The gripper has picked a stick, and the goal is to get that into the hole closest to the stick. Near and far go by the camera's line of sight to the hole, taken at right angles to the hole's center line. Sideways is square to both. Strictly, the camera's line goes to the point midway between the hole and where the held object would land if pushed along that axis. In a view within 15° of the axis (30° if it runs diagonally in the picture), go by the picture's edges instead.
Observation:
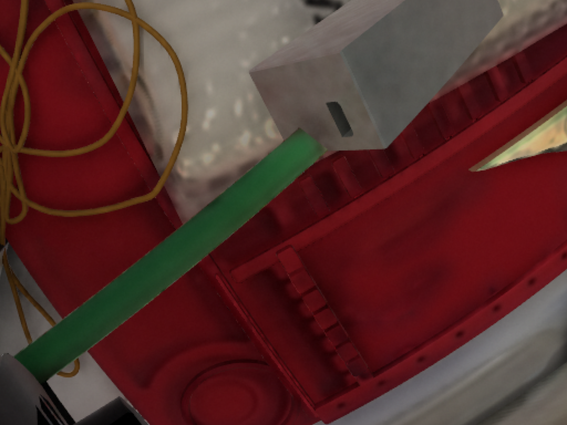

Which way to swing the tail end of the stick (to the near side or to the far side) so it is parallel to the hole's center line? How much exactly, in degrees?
1.4 deg to the far side
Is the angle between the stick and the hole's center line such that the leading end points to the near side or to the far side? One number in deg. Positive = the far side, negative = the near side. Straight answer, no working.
1.4
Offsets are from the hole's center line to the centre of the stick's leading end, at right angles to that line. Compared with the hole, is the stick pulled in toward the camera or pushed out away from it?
Pushed out
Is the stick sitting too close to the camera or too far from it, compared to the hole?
Too far
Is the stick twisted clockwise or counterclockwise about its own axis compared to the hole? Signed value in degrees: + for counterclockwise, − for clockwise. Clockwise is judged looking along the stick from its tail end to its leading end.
24.0
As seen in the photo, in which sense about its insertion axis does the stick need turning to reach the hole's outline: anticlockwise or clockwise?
clockwise
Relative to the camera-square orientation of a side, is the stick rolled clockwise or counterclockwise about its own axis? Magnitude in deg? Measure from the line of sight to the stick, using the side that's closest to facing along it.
0.8 deg clockwise
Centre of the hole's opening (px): (340, 119)
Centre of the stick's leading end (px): (316, 139)
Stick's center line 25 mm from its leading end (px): (224, 217)
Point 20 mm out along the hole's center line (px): (269, 182)
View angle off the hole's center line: 51.4 deg
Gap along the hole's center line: 3 mm
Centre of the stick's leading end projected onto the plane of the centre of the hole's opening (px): (325, 131)
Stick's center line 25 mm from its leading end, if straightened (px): (223, 219)
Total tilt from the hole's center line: 1.4 deg
